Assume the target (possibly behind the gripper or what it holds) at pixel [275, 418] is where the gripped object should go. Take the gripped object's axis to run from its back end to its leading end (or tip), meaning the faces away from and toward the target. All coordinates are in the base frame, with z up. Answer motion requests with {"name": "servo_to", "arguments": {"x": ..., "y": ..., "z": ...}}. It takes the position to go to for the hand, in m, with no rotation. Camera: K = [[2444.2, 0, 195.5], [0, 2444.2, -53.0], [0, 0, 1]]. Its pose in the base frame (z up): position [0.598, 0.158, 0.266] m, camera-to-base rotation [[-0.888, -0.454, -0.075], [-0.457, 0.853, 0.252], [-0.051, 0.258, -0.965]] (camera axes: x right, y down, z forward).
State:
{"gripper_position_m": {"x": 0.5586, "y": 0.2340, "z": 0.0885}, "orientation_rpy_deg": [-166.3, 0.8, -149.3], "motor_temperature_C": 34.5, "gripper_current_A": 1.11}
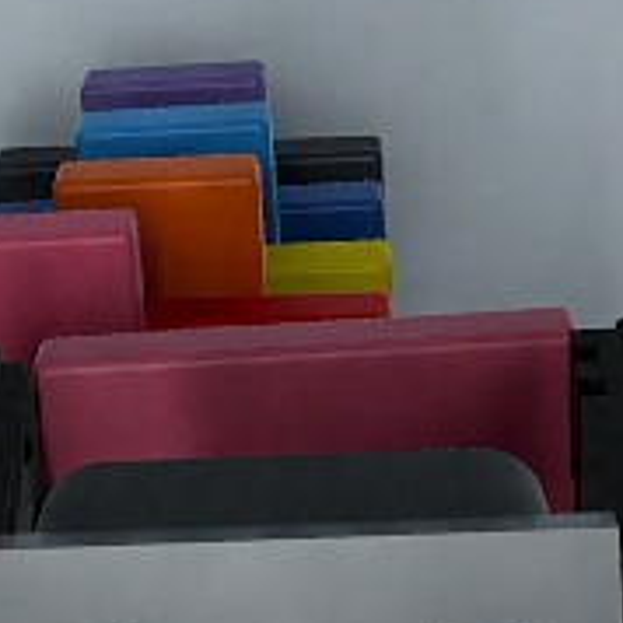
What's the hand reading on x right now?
0.5586 m

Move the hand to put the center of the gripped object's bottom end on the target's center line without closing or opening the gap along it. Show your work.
Now at {"x": 0.5586, "y": 0.2340, "z": 0.0885}
Move by {"x": -0.0023, "y": 0.0120, "z": 0.0000}
x: 0.5586 - 0.0023 = 0.5563
y: 0.2340 + 0.0120 = 0.2460
z: 0.0885 + 0.0000 = 0.0885
Answer: {"name": "servo_to", "arguments": {"x": 0.5563, "y": 0.2460, "z": 0.0885}}

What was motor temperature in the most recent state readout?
34.5 C
